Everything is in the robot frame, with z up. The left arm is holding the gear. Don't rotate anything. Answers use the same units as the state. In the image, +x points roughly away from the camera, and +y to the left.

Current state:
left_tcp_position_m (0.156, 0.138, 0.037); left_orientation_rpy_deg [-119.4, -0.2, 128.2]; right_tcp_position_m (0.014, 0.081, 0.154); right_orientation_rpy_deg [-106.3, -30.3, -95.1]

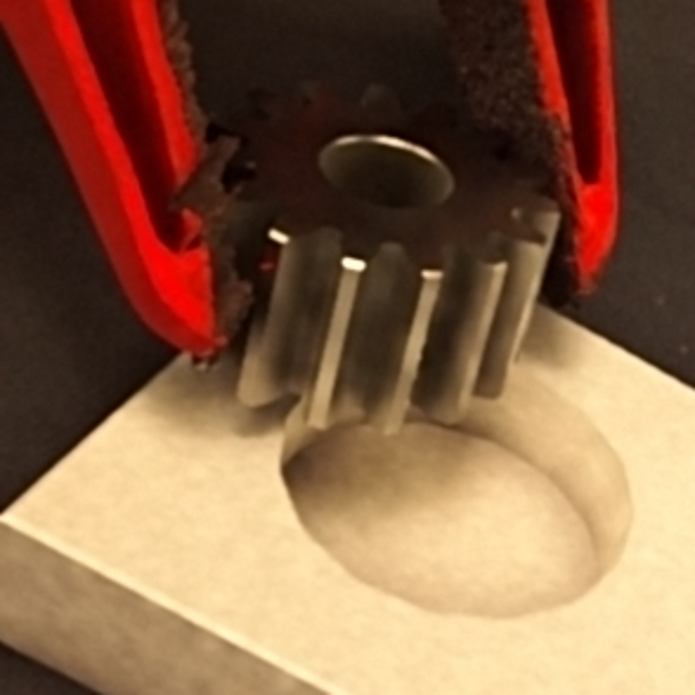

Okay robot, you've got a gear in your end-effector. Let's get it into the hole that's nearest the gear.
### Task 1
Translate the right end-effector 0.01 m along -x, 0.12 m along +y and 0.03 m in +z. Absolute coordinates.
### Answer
(0.004, 0.201, 0.184)
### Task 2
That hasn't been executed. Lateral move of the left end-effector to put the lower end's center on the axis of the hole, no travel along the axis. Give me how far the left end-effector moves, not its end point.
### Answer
(-0.014, -0.020, 0.000)
